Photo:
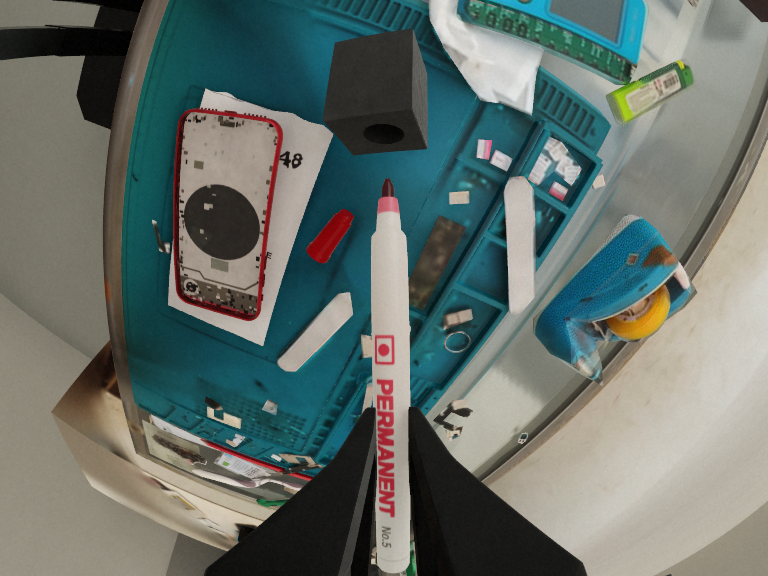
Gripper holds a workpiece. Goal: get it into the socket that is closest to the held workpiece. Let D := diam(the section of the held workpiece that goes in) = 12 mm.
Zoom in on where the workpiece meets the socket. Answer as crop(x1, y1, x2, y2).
crop(260, 70, 470, 280)
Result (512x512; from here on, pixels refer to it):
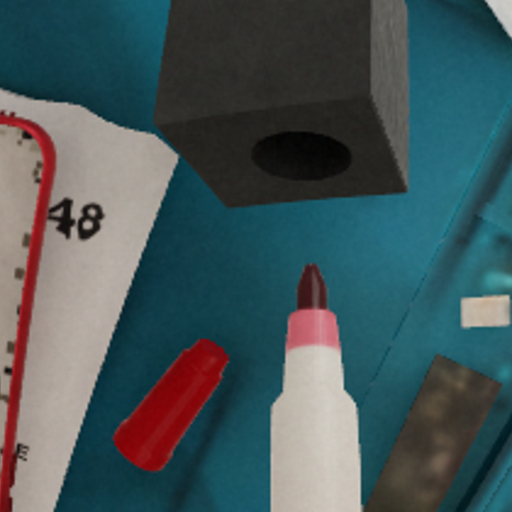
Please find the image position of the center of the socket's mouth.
(301, 157)
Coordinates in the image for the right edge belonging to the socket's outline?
(352, 160)
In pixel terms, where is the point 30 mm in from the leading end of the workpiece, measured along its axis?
(315, 465)
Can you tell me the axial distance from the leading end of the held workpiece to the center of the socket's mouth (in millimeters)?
20.5 mm
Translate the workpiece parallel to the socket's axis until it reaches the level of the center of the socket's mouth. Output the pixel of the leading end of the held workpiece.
(317, 143)
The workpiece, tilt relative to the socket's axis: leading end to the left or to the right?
Left
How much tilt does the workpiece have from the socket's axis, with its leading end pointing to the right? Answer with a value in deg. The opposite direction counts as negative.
-3.5
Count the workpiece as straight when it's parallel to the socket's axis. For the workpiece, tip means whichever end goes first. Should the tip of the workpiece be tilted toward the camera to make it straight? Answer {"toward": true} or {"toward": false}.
{"toward": true}
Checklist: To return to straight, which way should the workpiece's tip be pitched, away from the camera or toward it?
The tip should be pitched 2.2° toward the camera.
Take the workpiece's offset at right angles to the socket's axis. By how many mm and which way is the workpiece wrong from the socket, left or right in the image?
2.3 mm right
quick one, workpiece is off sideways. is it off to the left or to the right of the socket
to the right
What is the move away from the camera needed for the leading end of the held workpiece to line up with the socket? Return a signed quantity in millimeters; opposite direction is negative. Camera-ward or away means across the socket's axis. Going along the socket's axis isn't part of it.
4.6
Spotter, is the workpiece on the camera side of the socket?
Yes
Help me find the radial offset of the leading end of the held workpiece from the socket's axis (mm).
5.1 mm
